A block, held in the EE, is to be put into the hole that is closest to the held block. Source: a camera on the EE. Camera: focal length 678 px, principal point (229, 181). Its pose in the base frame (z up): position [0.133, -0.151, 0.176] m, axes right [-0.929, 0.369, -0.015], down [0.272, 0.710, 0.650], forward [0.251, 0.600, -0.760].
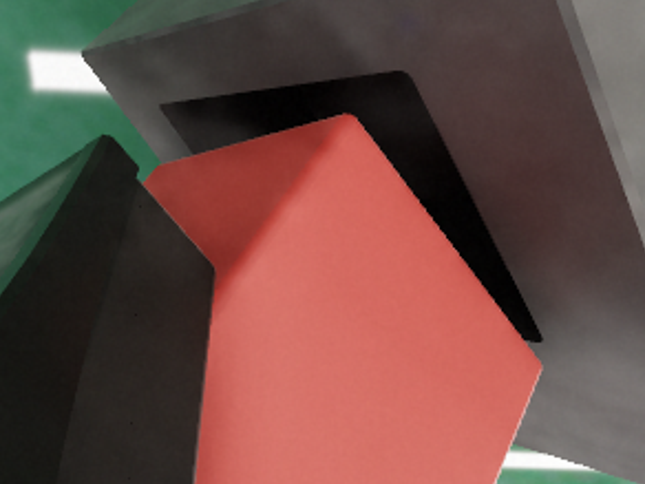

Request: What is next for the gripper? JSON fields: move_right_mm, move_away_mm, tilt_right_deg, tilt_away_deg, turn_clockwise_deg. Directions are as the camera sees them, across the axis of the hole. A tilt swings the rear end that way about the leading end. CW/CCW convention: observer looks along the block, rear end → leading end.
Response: {"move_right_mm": -1.8, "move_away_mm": -1.6, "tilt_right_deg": -1, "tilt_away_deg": 0, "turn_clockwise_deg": 9}

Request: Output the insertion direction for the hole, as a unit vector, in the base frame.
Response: [-0.59, 0.00, -0.81]

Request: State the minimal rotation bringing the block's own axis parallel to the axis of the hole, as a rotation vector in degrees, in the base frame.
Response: [0, 0, 0]

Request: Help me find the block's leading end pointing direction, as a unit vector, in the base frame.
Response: [-0.58, -0.01, -0.81]

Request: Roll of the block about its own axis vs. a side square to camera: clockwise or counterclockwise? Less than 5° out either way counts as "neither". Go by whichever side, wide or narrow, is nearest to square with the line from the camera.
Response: Clockwise
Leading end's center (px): (331, 252)
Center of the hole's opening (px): (336, 215)
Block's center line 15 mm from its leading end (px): (262, 359)
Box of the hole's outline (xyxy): [156, 69, 545, 344]
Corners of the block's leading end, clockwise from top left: (157, 162), (353, 107), (548, 366), (317, 338)
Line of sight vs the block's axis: 62°
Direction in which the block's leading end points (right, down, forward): [0.55, -0.69, 0.47]
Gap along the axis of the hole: 3.6 mm
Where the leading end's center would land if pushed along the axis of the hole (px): (346, 230)
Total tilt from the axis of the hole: 1°
